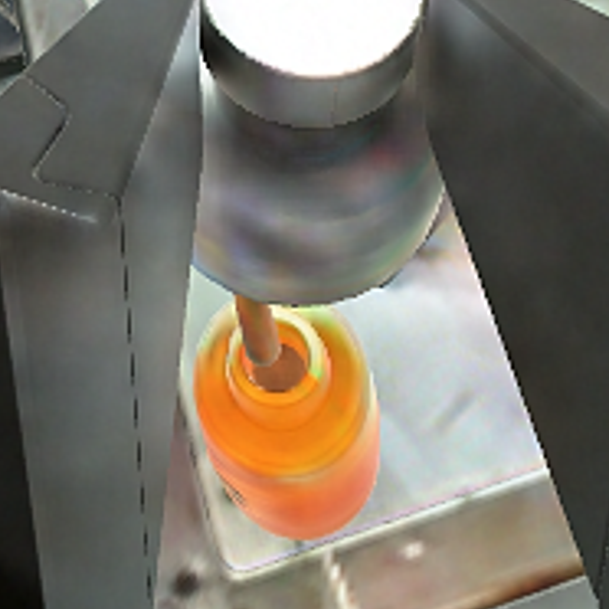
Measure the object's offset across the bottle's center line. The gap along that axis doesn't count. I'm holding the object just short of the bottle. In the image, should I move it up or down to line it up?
up
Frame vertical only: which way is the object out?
Toward the bottom
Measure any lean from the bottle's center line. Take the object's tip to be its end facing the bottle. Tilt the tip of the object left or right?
Right
